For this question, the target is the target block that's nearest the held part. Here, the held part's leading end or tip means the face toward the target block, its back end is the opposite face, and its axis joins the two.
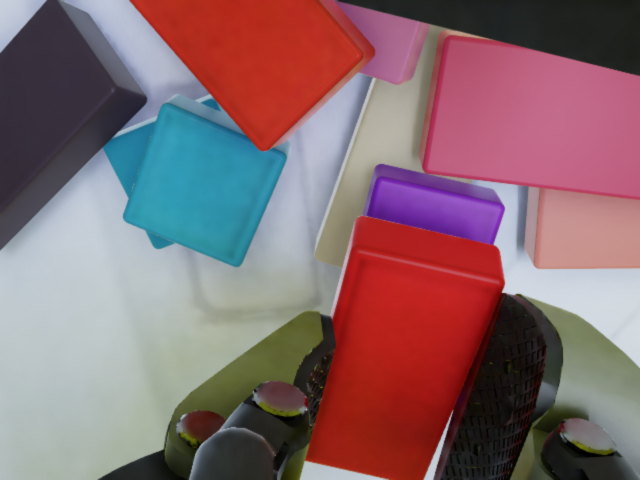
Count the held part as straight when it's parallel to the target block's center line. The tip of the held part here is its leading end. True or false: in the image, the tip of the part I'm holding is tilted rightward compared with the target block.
True
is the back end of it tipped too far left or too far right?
left
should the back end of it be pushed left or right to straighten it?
right
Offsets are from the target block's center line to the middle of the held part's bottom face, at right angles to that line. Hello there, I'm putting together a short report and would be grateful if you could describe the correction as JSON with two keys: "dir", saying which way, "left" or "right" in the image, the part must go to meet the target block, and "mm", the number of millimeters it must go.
{"dir": "right", "mm": 4}
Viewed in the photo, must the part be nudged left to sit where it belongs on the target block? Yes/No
No
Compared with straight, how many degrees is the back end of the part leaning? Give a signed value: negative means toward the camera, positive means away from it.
+11°
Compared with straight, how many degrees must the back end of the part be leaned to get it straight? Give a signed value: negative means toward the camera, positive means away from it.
-11°
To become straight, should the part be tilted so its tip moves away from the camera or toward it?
It should be tilted so its tip moves away from the camera.
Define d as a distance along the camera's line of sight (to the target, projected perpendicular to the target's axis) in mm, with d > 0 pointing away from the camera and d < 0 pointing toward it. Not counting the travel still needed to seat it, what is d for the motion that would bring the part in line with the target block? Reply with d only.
-1
